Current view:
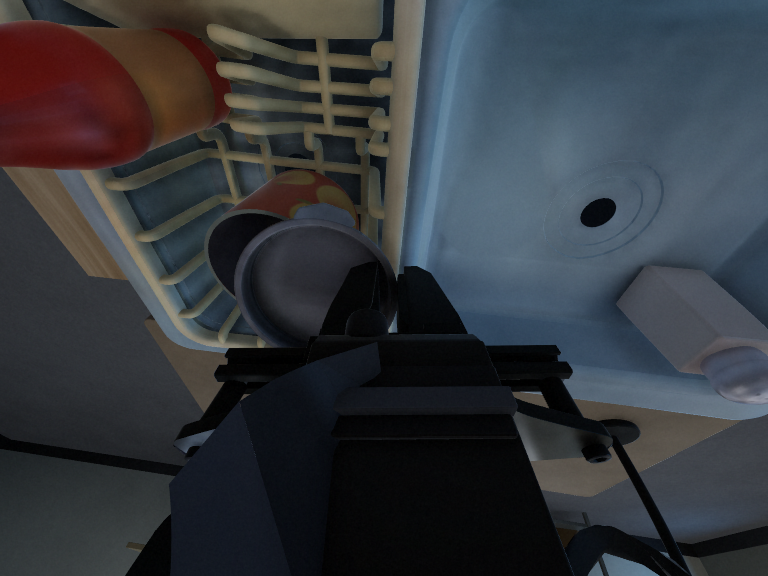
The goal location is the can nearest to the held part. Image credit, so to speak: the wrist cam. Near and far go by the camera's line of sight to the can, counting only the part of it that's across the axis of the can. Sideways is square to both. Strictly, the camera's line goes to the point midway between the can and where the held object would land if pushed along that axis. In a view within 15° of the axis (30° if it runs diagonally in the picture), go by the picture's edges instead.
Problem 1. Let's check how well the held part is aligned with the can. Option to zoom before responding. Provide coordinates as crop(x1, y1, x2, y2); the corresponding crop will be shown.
crop(140, 80, 530, 470)
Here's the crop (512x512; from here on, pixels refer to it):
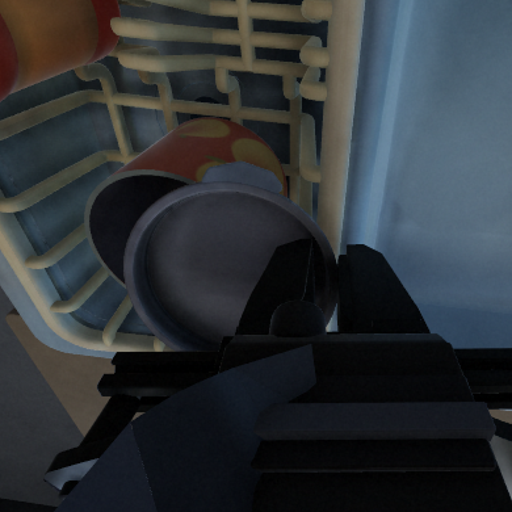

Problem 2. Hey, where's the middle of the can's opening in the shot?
[175, 253]

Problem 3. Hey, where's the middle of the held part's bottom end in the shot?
[238, 275]

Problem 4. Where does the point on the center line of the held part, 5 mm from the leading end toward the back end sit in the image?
[235, 282]

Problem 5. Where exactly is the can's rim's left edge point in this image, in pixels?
[90, 209]

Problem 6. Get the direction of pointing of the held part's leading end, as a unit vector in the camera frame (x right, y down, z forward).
[-0.03, -0.44, 0.90]

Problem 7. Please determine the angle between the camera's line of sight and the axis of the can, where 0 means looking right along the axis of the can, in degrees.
45.3°

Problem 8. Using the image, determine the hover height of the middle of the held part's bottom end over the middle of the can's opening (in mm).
9.8 mm

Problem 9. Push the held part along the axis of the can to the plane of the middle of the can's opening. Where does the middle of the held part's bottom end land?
[246, 257]

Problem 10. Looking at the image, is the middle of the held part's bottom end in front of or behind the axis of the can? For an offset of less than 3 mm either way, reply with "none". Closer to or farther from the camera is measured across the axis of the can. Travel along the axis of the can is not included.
in front

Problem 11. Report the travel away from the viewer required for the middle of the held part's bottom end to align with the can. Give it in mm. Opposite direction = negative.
14.7

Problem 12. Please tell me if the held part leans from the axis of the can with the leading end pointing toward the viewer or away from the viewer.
away
